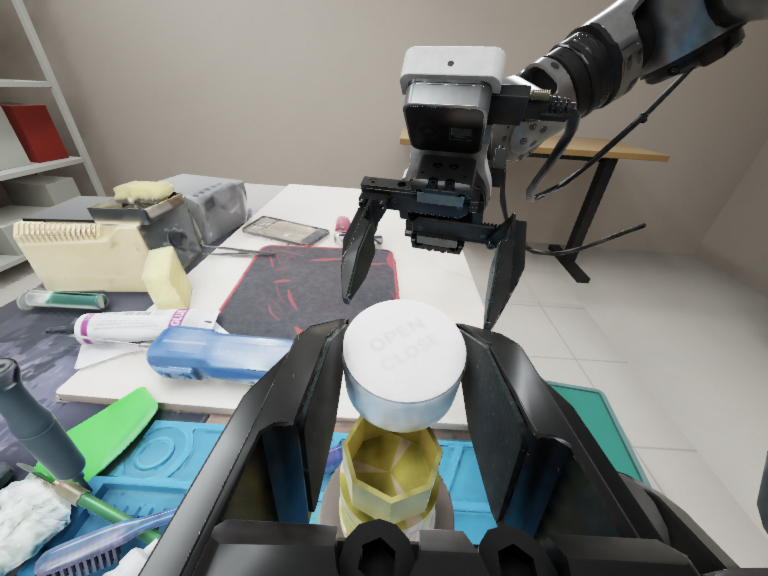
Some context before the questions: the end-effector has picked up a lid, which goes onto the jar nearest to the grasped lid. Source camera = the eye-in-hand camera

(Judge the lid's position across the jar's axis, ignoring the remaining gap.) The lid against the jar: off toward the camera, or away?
away
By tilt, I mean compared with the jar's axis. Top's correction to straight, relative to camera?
11.7° away from the camera.
